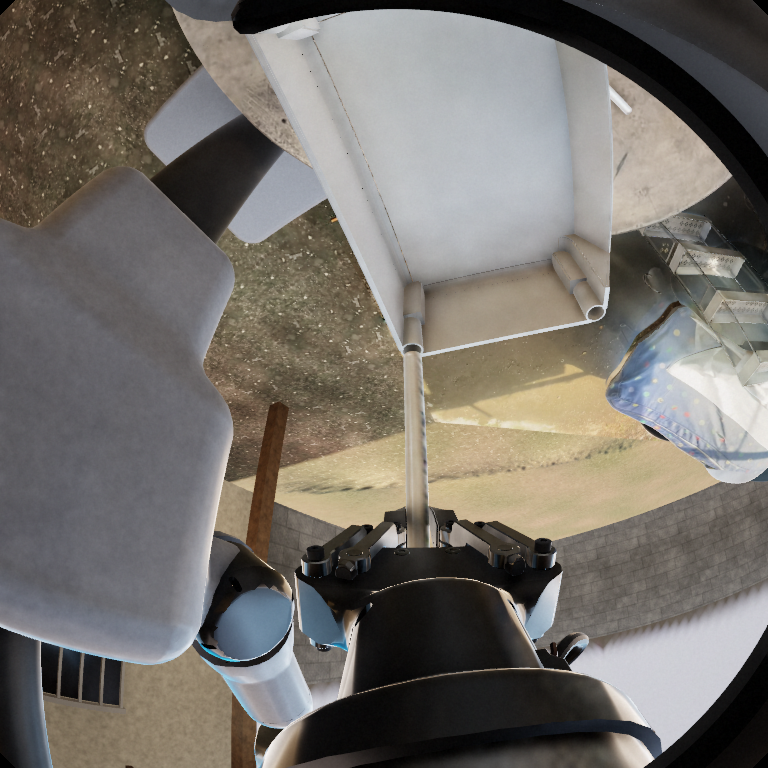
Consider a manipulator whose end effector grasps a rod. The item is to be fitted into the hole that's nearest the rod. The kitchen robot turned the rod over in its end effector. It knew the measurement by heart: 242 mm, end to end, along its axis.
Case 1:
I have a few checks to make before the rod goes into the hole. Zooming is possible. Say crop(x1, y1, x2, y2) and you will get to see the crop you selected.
crop(350, 310, 460, 420)
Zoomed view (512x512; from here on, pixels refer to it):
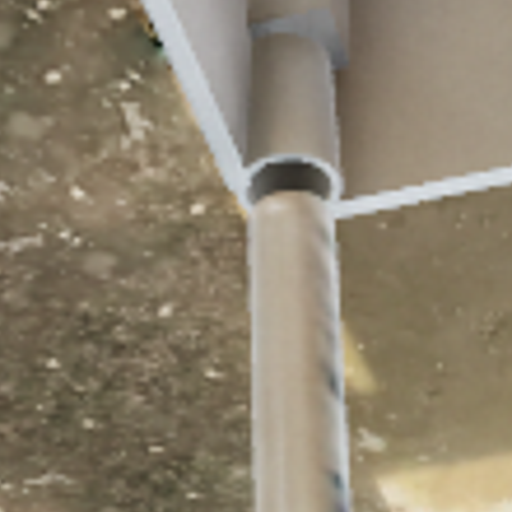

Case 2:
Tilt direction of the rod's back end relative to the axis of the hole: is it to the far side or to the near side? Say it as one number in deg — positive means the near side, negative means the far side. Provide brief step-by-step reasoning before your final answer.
If it were straight, the rod would be seen about 49° from end-on
It's seen about 52° from end-on
Its back end leans 52 - 49 = 3° to the far side, so its leading end points to the near side
Answer: -3
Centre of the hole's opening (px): [288, 190]
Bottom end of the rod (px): [291, 216]
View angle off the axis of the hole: 48°
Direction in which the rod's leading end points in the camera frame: [0.01, -0.83, 0.55]
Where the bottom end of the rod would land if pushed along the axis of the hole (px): [288, 174]
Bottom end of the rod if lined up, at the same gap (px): [291, 231]
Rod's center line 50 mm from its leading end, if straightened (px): [305, 469]
